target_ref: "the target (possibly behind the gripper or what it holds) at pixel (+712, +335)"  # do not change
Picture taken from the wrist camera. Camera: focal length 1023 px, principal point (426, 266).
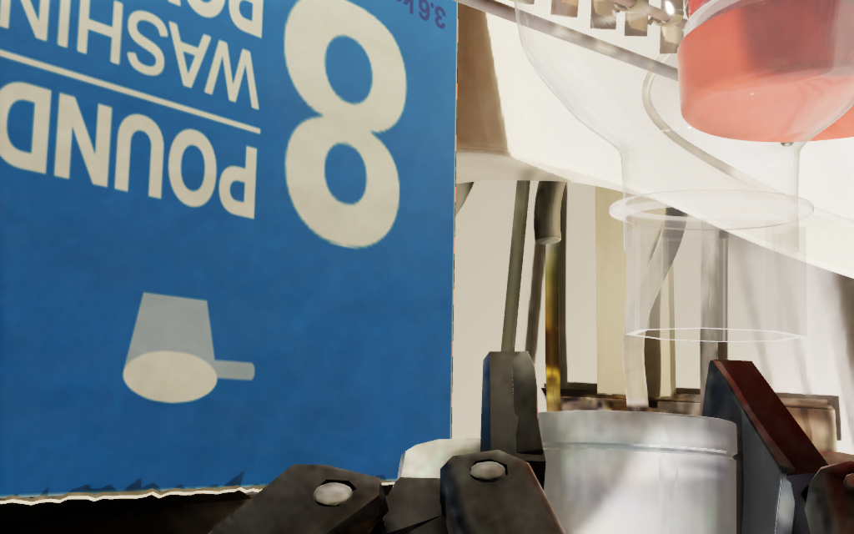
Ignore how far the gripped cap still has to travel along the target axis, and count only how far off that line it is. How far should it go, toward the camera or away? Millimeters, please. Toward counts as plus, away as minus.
-3.5 mm

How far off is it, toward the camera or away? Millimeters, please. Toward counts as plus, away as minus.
+3.5 mm

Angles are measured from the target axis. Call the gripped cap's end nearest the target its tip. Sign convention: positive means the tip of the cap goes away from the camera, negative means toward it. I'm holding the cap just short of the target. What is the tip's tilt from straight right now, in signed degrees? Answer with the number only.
5

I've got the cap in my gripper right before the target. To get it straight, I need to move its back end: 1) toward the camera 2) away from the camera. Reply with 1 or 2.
2

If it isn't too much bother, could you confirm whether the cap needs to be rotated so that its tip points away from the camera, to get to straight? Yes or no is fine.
No

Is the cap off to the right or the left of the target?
It's off to the left.
